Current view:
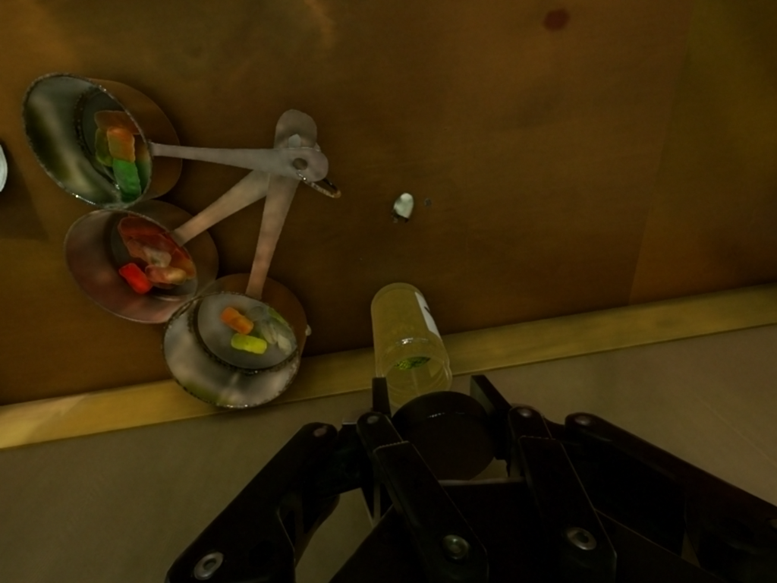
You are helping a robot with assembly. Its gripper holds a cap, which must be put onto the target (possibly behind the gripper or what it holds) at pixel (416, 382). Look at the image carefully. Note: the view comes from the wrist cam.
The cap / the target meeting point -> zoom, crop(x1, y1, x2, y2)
crop(370, 330, 550, 510)
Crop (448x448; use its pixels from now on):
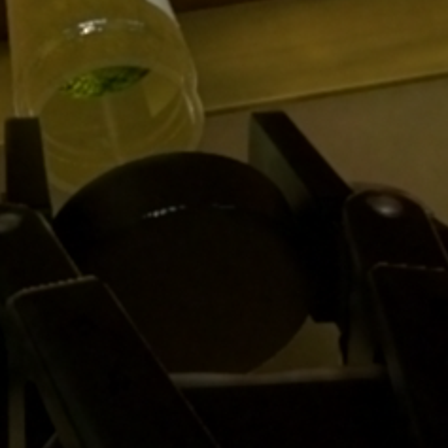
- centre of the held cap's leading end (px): (167, 248)
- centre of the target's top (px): (114, 131)
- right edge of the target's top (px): (203, 109)
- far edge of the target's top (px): (132, 195)
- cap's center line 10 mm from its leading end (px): (181, 298)
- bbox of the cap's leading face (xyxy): [41, 150, 292, 333]
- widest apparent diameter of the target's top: 181 px
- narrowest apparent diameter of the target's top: 139 px
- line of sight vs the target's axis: 42°
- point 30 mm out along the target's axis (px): (142, 245)
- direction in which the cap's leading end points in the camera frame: [-0.09, -0.43, 0.90]
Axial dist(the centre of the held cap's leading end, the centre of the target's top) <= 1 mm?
no
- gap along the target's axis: 34.3 mm
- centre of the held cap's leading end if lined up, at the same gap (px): (147, 265)
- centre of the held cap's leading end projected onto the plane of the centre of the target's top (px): (131, 116)
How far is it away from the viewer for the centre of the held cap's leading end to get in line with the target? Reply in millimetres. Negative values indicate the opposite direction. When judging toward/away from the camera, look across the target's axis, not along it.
2.9
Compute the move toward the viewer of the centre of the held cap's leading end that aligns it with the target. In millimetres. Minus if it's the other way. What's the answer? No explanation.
-2.9
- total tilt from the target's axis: 0°
